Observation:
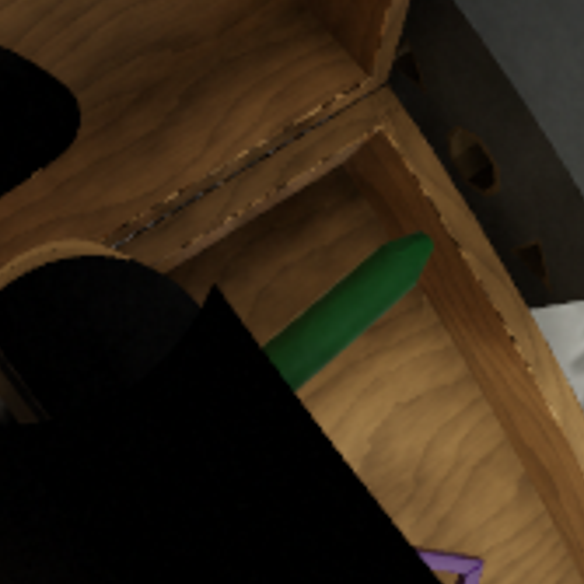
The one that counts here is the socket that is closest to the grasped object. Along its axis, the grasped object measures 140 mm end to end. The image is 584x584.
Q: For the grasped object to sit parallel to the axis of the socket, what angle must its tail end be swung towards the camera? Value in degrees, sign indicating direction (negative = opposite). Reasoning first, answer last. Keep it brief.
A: If it were straight, the grasped object would be seen about 66° from end-on
It's seen about 59° from end-on
Its tail end leans 66 - 59 = 7° closer to the camera, so its leading end points farther from the camera
Answer: -7
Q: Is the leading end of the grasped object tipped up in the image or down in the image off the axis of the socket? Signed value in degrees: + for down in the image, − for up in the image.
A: -6
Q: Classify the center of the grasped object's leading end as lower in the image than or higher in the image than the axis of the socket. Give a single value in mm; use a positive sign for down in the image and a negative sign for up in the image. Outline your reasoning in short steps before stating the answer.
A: Leading end at (425, 239), socket at (472, 161)
Gap along the axis ≈ 15.5 mm
Pushed straight in, it lands at (490, 193)
Its miss has a component of 36.2 px down in the image
Scale that way ≈ 5.69 px/mm
Offset = 36.2 / 5.69 = 6.4 mm
Answer: 6.4
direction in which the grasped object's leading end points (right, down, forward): [0.78, -0.58, 0.24]
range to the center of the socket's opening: 14.3 cm
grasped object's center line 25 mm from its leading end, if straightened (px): (308, 320)
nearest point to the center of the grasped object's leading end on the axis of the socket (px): (407, 206)
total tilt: 10°
